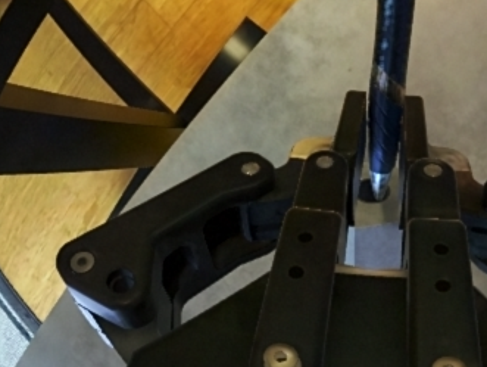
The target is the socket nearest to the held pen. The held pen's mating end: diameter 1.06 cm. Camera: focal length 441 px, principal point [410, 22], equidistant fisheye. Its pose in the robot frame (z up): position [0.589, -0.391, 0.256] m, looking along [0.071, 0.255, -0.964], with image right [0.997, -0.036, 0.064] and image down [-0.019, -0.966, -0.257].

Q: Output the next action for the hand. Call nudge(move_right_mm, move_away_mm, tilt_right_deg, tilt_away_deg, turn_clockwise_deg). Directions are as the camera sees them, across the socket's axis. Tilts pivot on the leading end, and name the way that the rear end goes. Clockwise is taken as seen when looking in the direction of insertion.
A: nudge(-3.1, 5.7, -1, 0, 0)
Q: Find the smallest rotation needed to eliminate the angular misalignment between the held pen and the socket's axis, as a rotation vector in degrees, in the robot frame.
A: [0, -1, 1]
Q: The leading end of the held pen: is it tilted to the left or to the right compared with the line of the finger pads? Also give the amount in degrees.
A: 0.7° left
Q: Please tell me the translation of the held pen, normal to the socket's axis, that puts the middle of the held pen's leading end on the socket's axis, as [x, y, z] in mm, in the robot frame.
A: [-2.9, 3.5, -4.6]
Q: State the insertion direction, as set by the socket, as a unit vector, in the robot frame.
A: [-0.08, -0.82, -0.57]
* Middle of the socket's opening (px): [371, 190]
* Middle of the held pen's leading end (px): [378, 197]
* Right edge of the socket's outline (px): [388, 191]
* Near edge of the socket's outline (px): [370, 202]
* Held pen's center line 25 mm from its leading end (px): [383, 144]
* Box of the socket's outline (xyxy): [353, 179, 388, 202]
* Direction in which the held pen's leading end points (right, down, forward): [-0.10, 0.94, 0.32]
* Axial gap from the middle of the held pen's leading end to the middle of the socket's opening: 1.6 mm
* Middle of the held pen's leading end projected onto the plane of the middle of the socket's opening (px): [378, 200]
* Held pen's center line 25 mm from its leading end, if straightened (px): [382, 144]
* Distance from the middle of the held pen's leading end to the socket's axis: 6.5 mm
